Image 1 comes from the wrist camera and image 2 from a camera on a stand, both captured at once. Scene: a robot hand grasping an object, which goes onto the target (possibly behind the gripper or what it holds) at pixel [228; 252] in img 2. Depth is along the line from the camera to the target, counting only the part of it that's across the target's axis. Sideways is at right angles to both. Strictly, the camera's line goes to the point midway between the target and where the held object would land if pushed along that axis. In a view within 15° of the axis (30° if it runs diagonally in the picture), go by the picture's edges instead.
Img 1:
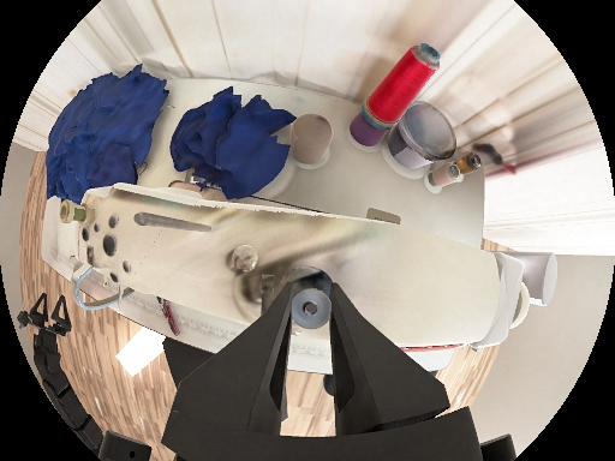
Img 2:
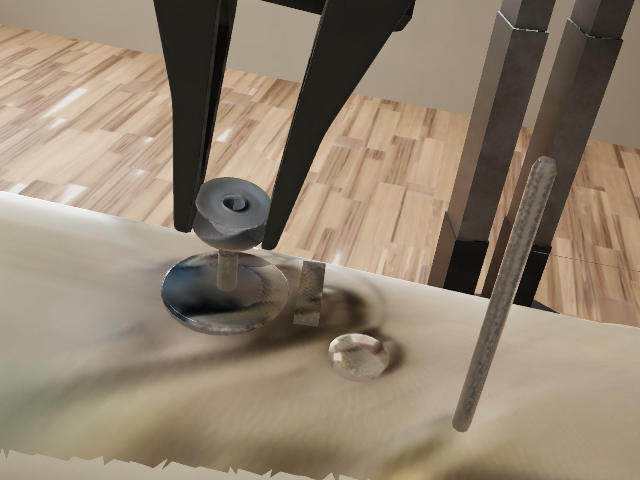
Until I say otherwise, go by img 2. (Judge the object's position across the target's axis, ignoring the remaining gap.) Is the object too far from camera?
Yes
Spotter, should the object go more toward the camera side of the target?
Yes
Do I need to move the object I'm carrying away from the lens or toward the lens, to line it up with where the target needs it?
I need to move it toward the lens.
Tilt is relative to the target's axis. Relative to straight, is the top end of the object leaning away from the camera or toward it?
It leans 9.6 degrees toward the camera.
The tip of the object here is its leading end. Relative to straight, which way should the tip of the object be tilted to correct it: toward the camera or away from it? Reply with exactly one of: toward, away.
toward
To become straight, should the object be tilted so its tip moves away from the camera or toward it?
It should be tilted so its tip moves toward the camera.
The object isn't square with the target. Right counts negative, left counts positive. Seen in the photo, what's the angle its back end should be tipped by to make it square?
5.7°
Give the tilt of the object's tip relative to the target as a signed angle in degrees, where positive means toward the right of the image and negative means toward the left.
-5.7°
